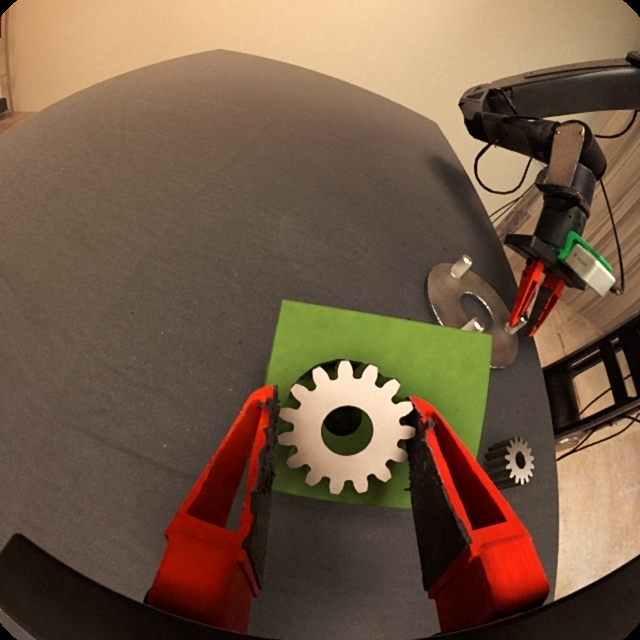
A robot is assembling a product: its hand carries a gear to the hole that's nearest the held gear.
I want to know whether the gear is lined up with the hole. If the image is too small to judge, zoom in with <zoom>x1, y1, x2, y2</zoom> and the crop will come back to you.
<zoom>220, 340, 400, 520</zoom>
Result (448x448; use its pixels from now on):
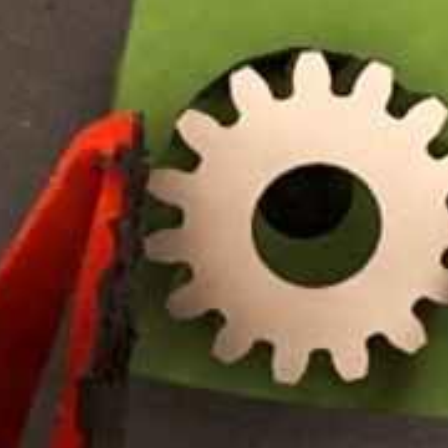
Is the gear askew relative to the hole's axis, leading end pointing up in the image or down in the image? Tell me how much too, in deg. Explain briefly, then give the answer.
Leading end at (304, 191)
20 mm back along its center line: (313, 217)
If it were straight, that would be at (311, 208)
The difference has a component of 8.7 px down in the image
At about 7.75 px/mm, that's 8.7 / 7.75 = 1.1 mm
Its tail end leans asin(1.1 / 20) = 3° that way, so its leading end points up in the image
Answer: up, 3 deg
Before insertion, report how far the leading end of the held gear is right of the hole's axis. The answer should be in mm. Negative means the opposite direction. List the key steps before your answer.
Leading end at (304, 191), hole at (303, 187)
Gap along the axis ≈ 2.4 mm
Pushed straight in, it lands at (303, 189)
Its miss has a component of 0.8 px right
Scale that way ≈ 6.47 px/mm
Offset = 0.8 / 6.47 = 0.1 mm
Answer: 0.1
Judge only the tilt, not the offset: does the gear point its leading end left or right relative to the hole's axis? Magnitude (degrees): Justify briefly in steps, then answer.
Leading end at (304, 191)
20 mm back along its center line: (313, 217)
If it were straight, that would be at (311, 208)
The difference has a component of 2.3 px right
At about 7.96 px/mm, that's 2.3 / 7.96 = 0.3 mm
Its tail end leans asin(0.3 / 20) = 1° that way, so its leading end points left
Answer: left, 1 deg
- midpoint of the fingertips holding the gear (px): (311, 171)
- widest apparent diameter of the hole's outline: 280 px
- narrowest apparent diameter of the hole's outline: 272 px
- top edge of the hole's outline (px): (302, 47)
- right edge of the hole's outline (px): (442, 183)
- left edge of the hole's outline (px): (161, 186)
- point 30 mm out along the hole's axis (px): (313, 214)
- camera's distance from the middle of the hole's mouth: 11.9 cm
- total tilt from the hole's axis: 3 deg
